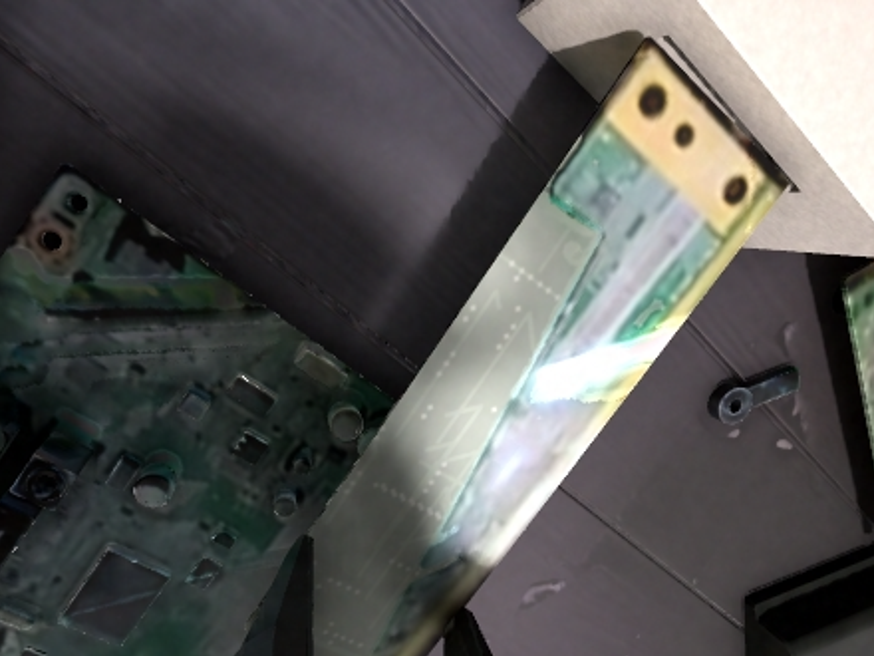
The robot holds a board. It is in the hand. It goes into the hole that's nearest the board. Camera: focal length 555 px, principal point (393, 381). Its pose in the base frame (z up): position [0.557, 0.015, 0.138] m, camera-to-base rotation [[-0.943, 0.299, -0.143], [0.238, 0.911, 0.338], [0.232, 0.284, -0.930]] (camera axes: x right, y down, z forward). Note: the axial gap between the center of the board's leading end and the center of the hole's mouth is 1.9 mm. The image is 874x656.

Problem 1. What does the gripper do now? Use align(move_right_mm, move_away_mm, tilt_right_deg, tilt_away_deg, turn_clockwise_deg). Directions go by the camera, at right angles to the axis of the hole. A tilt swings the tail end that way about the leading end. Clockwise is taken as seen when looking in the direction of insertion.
align(2.5, 4.1, 0, -4, 2)

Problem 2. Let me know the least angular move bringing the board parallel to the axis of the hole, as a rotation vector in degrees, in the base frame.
[2, -2, -2]

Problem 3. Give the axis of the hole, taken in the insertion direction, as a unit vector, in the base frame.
[-0.76, -0.64, 0.00]

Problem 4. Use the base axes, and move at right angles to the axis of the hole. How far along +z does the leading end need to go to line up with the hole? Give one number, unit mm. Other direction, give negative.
-2

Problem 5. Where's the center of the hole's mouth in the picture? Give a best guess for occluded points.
(733, 120)

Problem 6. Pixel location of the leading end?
(723, 112)

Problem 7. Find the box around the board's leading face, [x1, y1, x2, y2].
[648, 34, 789, 180]

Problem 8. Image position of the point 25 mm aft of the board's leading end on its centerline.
(645, 220)

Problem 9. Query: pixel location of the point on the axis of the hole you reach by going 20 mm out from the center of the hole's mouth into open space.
(673, 202)

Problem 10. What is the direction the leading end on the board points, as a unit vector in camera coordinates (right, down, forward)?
[0.55, -0.82, -0.17]

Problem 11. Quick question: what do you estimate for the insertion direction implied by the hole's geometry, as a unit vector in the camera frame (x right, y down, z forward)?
[0.57, -0.82, -0.11]

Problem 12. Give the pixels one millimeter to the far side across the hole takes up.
3.0

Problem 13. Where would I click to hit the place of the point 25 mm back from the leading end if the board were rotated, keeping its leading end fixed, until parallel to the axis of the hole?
(646, 218)

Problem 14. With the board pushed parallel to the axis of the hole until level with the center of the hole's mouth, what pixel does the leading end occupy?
(729, 104)
